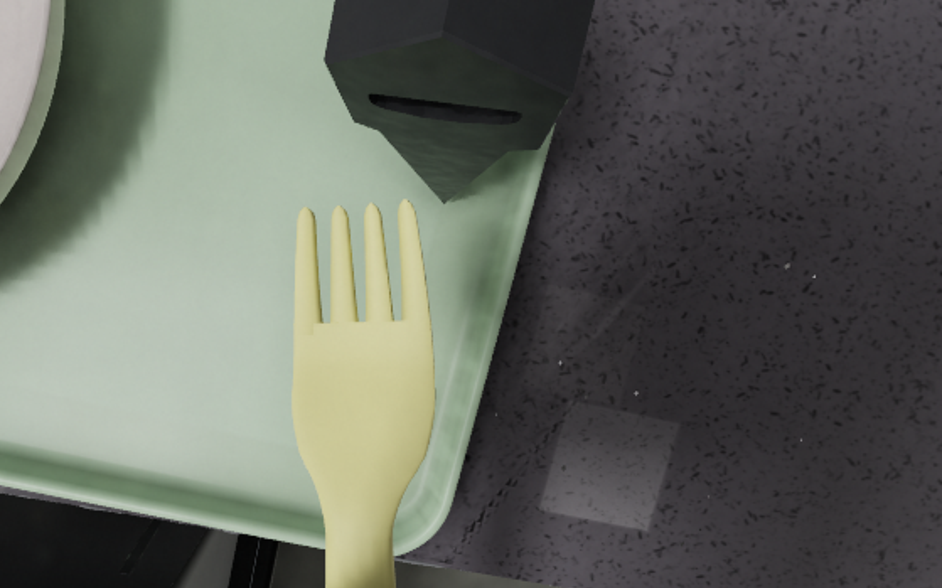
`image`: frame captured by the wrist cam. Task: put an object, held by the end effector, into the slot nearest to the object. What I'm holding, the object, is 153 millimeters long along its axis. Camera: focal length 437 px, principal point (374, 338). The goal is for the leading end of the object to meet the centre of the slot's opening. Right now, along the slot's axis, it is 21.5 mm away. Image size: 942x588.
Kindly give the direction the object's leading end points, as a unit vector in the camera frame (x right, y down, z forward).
[-0.04, -0.99, -0.12]
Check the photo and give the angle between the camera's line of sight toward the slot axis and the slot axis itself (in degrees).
67 degrees
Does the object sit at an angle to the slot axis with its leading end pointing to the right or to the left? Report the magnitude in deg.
left, 14 degrees
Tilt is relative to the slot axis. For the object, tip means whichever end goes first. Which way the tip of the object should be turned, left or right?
It should be turned to the right.
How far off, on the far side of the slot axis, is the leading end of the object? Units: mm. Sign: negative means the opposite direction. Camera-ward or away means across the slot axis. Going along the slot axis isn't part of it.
-7
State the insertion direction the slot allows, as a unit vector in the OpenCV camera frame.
[0.20, -0.97, -0.10]
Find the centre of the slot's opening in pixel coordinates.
(442, 111)
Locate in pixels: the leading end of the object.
(355, 204)
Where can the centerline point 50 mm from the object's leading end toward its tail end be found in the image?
(367, 471)
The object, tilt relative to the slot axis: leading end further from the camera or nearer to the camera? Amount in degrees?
nearer, 1 degree
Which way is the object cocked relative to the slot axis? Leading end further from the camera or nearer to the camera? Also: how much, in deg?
nearer, 1 degree
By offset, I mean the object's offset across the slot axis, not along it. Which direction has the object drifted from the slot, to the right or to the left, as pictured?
It has drifted to the left.
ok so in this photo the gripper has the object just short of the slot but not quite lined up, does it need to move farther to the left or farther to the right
farther to the right
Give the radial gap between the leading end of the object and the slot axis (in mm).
14 mm
